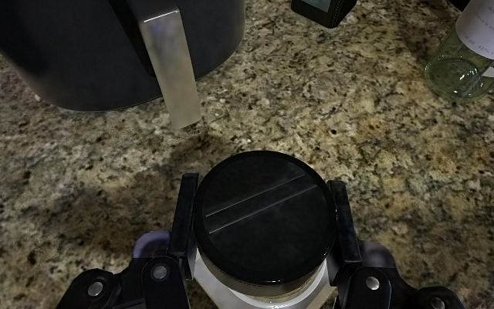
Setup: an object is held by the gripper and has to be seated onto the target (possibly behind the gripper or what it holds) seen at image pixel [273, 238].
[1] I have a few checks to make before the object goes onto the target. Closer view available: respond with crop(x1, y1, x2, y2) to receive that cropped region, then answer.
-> crop(160, 89, 380, 309)
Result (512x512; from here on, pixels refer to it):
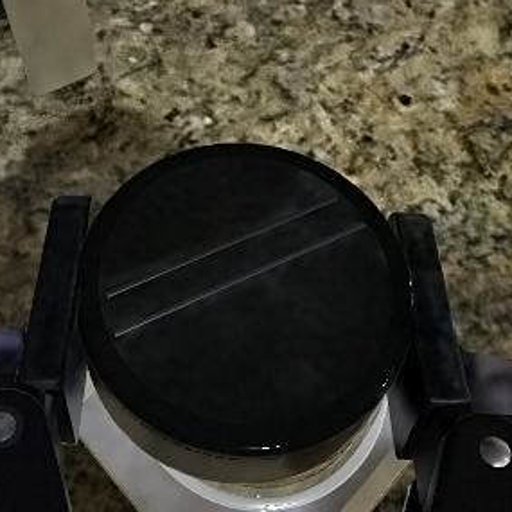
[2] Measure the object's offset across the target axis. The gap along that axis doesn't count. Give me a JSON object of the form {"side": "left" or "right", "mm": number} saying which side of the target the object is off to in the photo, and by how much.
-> {"side": "left", "mm": 6}
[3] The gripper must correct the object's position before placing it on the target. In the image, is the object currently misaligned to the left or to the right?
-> To the left
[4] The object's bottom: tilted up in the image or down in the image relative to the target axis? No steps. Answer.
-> Down
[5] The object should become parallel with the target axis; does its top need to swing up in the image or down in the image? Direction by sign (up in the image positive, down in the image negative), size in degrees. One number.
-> -7
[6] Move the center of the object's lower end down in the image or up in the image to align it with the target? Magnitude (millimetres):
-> Down, 1 mm
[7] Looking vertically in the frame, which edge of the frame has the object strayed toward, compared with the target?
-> The top edge
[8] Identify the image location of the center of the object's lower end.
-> (236, 324)
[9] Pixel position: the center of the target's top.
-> (264, 348)
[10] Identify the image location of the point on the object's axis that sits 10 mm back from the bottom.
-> (240, 301)
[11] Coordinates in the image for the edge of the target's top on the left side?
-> (138, 347)
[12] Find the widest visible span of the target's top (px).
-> 258 px
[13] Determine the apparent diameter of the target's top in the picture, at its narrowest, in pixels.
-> 245 px
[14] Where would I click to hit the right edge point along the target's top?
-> (390, 348)
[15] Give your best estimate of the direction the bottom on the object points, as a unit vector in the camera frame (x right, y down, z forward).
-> [-0.03, 0.58, 0.81]
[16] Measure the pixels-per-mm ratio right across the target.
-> 5.1
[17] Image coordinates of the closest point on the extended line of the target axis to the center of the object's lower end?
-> (270, 331)
